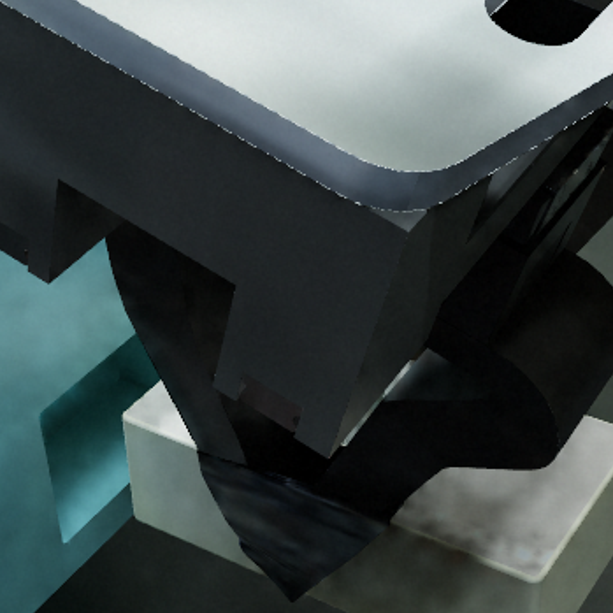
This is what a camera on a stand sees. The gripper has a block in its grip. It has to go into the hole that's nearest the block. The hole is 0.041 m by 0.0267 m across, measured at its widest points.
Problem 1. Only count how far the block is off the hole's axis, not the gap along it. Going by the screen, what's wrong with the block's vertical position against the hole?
It's high

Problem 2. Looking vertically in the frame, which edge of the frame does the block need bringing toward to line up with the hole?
The bottom edge

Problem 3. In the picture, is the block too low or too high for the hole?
It's too high in the picture.

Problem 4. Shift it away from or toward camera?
Toward

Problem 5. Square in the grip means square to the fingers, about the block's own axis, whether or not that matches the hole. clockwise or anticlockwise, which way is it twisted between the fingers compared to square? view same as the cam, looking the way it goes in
clockwise
